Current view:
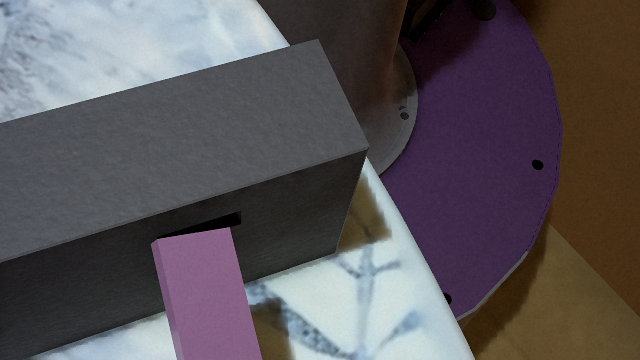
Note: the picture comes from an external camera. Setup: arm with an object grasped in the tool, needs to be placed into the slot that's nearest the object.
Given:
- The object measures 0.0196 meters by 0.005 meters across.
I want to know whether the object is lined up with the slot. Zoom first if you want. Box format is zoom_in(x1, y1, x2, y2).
zoom_in(0, 40, 320, 360)
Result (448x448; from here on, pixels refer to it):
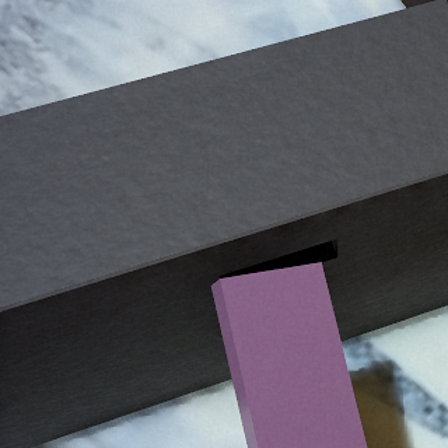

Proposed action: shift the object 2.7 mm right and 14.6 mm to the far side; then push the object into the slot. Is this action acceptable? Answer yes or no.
No. Tilt the object's tail end 6° right and 12° to the near side, pivoting on its leading end. Roll it 19° counterclockwise, as seen from its tail end. Then make that move, and guide it straight in.
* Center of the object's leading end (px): (267, 273)
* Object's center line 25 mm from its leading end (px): (299, 410)
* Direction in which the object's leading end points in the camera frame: [-0.26, -0.94, 0.20]
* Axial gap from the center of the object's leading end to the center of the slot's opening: 6.6 mm
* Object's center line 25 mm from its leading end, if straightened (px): (312, 400)
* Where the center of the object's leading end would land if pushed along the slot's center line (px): (255, 242)
